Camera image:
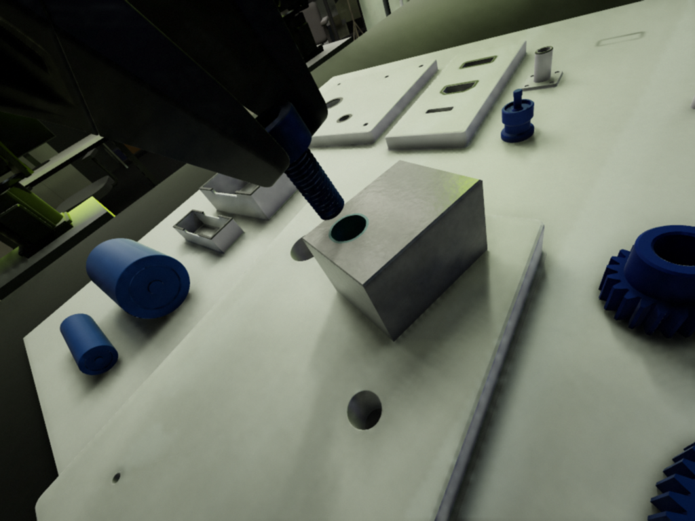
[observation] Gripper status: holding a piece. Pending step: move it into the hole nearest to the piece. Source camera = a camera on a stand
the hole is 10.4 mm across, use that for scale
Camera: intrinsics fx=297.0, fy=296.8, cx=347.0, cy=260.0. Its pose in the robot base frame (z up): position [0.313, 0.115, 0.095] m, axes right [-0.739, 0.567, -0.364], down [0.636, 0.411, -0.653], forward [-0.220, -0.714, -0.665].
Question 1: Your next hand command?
Swing the piece's upper end 7° right and 5° farther from the camera, pivoting on its bottom. Move the piece 2 mm right and 4 mm closer to the camera. Then slide it straight in.
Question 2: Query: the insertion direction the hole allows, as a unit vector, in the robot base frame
[0.00, 0.00, -1.00]
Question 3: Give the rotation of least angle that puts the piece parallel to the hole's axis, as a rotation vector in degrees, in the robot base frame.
[2, -9, 0]
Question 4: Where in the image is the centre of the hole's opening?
[348, 227]
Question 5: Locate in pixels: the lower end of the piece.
[332, 209]
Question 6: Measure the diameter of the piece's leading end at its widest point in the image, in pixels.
29 px
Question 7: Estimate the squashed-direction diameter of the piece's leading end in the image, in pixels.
17 px
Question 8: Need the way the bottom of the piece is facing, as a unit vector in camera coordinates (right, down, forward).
[0.45, 0.54, 0.71]
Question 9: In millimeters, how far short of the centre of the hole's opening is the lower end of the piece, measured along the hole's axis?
5 mm
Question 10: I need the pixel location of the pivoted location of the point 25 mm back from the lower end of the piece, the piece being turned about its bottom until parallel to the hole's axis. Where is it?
[287, 122]
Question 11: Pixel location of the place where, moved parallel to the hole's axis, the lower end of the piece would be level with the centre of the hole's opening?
[339, 222]
